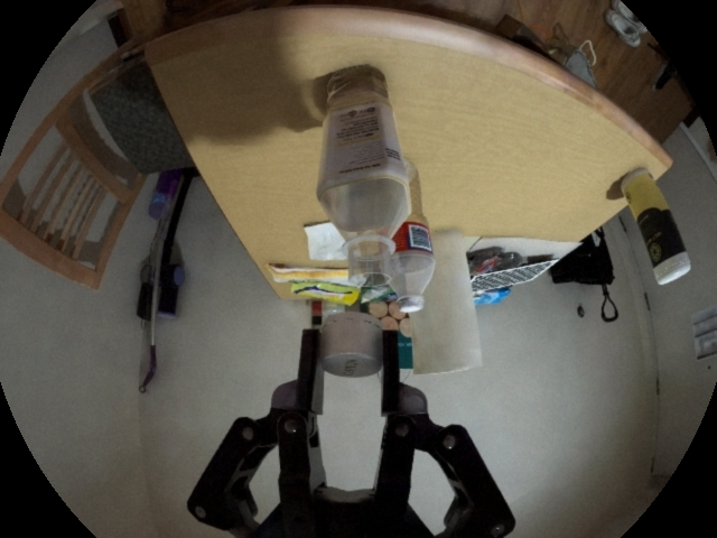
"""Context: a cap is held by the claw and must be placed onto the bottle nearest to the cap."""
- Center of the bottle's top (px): (370, 280)
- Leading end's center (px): (352, 328)
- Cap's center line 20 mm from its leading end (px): (350, 365)
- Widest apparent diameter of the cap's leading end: 62 px
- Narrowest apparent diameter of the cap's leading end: 31 px
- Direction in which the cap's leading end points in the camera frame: [0.04, -0.73, 0.68]
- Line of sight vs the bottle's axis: 70.1°
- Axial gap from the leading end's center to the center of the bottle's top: 29.6 mm
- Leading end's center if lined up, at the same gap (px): (372, 331)
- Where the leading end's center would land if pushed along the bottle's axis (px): (351, 273)
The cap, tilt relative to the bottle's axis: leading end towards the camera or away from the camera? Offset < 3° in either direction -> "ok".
Away
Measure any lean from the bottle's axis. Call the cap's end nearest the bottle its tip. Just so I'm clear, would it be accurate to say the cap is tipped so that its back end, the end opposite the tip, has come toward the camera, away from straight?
Yes
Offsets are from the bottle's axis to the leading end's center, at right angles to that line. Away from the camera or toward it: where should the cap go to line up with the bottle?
Away from it
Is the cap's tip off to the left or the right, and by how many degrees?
The right, 3.1°
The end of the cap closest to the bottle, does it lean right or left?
It leans right.
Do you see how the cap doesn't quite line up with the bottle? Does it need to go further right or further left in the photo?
It needs to go further right.
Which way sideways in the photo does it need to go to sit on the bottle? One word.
right
